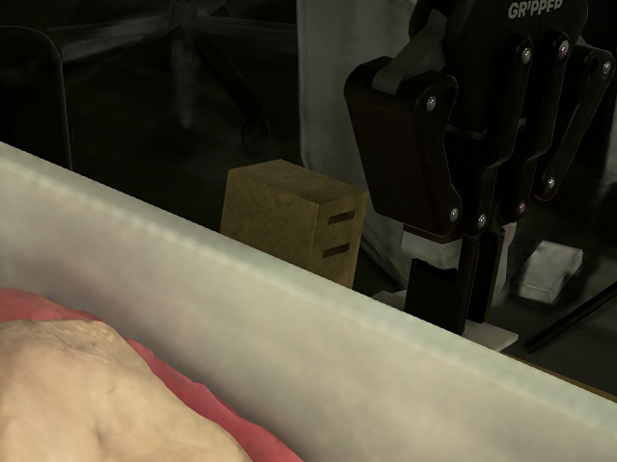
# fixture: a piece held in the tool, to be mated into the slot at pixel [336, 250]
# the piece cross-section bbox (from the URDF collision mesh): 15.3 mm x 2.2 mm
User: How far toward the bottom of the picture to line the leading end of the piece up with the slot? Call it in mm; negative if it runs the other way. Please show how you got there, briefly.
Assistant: Leading end at (373, 296), slot at (336, 250)
Gap along the axis ≈ 21.0 mm
Pushed straight in, it lands at (327, 277)
Its miss has a component of 28.5 px toward the bottom of the picture
Scale that way ≈ 2.73 px/mm
Offset = 28.5 / 2.73 = 10.4 mm
Final answer: -10.4
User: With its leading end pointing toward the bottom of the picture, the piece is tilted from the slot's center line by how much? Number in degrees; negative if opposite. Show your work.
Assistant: Leading end at (373, 296)
50 mm back along its center line: (492, 339)
If it were straight, that would be at (490, 345)
The difference has a component of 6.0 px toward the top of the picture
At about 2.93 px/mm, that's 6.0 / 2.93 = 2.0 mm
Its tail end leans asin(2.0 / 50) = 2° that way, so its leading end points toward the bottom of the picture
Final answer: 2
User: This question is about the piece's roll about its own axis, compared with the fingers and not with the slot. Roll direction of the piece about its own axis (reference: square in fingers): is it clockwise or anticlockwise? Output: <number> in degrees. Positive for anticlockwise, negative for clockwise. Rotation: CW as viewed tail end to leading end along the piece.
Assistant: 7
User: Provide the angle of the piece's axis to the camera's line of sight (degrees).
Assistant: 59°
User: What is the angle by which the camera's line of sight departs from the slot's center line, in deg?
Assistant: 58°
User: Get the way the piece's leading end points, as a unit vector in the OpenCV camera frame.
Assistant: [-0.79, -0.27, 0.56]
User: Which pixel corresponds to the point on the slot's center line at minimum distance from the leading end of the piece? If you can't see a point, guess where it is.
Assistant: (382, 269)
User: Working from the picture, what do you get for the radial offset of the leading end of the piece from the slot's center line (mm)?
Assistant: 10.6 mm
